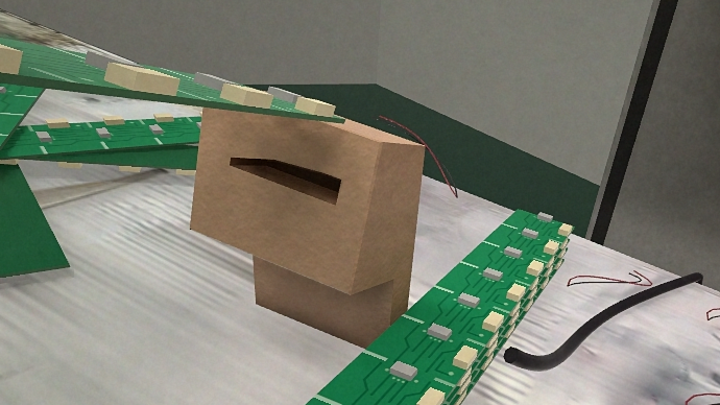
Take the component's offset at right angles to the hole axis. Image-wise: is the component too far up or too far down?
Too far up
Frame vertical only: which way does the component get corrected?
Toward the bottom
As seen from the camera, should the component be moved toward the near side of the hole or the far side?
far
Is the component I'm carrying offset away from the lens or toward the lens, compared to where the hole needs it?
It's offset toward the lens.
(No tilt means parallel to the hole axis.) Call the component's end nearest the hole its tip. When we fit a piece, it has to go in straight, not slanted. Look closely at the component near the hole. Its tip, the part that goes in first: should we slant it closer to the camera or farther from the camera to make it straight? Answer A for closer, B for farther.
A
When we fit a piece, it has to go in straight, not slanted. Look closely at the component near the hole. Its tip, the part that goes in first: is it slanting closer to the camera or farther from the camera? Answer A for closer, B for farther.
B
